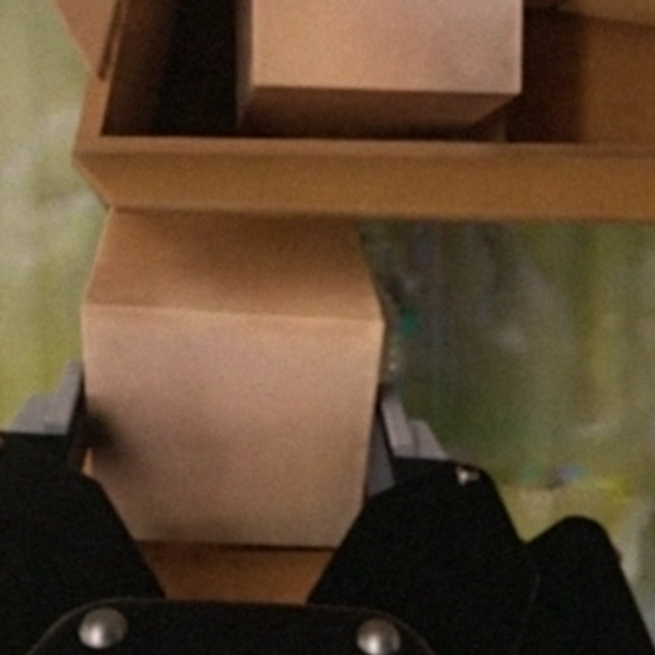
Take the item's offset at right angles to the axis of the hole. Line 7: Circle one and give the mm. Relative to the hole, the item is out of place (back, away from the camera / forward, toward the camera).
Forward, toward the camera, 5 mm

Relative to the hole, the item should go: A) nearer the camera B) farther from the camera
B

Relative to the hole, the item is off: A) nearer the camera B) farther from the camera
A

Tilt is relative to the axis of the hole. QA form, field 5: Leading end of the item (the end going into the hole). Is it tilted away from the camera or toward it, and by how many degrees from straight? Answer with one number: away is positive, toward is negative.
9.1°

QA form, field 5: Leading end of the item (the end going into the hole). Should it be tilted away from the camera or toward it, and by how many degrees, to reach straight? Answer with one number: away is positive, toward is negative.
-9.1°

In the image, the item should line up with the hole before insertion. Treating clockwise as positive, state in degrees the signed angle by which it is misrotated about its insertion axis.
+3.1°

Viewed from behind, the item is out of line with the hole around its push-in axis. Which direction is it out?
Clockwise
